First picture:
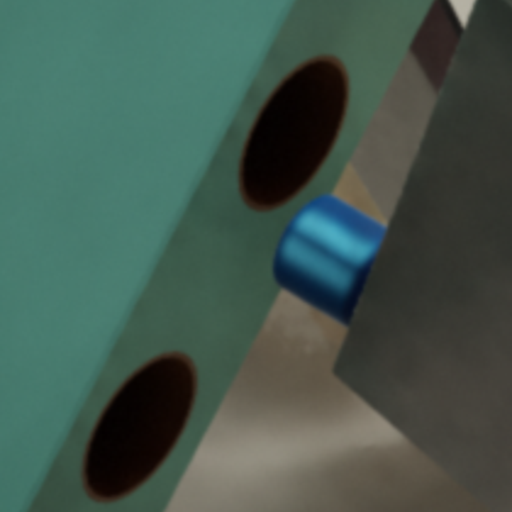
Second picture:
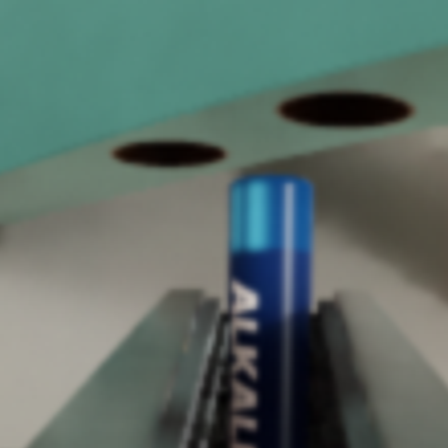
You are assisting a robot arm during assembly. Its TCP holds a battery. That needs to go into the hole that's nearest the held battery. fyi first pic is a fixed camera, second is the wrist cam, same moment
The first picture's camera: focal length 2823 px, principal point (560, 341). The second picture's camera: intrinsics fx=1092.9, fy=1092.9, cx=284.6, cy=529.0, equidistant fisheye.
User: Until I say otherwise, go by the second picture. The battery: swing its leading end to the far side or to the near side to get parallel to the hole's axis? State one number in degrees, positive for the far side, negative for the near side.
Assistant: 0.9
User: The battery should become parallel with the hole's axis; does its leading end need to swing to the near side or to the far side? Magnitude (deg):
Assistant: Far side, 0.9°
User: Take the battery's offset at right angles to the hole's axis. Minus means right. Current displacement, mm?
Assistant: 9.0 mm
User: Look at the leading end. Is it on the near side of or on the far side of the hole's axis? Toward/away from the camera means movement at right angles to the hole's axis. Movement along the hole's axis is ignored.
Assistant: Far side
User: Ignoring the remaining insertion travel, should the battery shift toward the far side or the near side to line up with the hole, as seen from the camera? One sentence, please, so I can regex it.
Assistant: It should shift toward the near side.
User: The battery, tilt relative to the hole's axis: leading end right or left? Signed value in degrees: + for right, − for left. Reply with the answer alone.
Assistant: 0.5
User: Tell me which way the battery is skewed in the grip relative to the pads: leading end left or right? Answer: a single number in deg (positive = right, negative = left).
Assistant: 0.0
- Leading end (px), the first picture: (302, 238)
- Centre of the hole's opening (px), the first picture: (294, 133)
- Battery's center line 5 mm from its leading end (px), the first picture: (342, 262)
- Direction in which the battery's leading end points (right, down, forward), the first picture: [-0.80, -0.48, 0.36]
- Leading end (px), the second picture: (271, 181)
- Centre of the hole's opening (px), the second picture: (345, 110)
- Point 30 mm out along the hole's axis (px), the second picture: (345, 353)
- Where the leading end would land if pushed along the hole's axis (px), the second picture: (272, 115)
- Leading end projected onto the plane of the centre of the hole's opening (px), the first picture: (236, 200)
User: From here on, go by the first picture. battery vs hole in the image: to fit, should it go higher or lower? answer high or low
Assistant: high
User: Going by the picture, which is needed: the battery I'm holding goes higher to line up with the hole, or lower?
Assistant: higher
